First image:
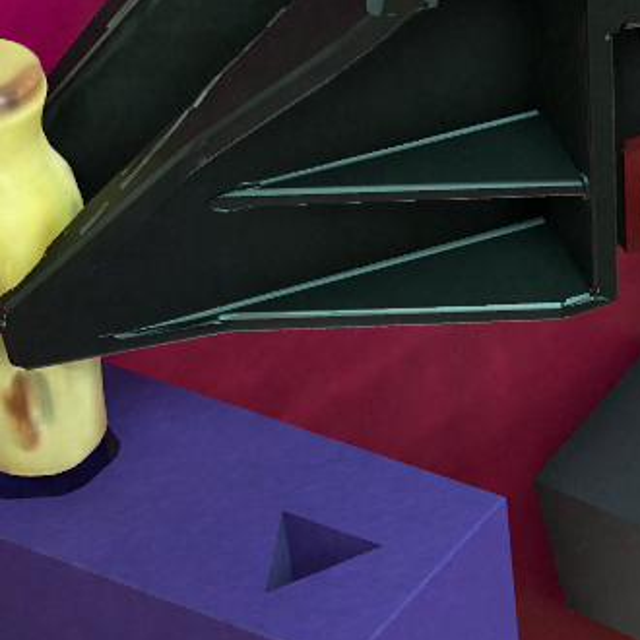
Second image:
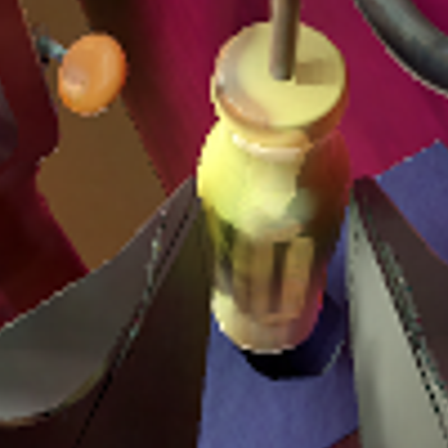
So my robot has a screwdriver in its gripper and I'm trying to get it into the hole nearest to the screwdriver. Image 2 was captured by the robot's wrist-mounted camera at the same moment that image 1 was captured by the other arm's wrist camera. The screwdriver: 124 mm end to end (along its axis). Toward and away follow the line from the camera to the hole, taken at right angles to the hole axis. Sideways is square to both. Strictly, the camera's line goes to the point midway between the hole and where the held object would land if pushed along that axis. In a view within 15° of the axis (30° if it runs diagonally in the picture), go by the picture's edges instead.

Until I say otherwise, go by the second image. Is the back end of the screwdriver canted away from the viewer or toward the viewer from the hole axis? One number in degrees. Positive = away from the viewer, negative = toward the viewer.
-4
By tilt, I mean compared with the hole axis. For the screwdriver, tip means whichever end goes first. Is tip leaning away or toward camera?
away
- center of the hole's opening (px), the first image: (45, 454)
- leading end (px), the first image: (43, 437)
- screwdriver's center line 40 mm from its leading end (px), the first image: (5, 229)
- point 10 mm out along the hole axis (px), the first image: (32, 401)
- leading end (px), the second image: (266, 307)
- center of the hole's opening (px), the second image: (287, 326)
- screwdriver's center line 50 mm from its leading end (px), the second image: (276, 149)
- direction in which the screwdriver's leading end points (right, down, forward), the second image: [-0.06, 0.61, 0.79]
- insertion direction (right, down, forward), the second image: [-0.20, 0.61, 0.77]
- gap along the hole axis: 6.7 mm
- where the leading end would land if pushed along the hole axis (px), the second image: (260, 323)
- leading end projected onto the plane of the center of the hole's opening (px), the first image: (51, 473)
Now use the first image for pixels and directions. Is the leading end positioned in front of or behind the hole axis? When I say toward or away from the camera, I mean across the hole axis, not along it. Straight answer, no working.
in front
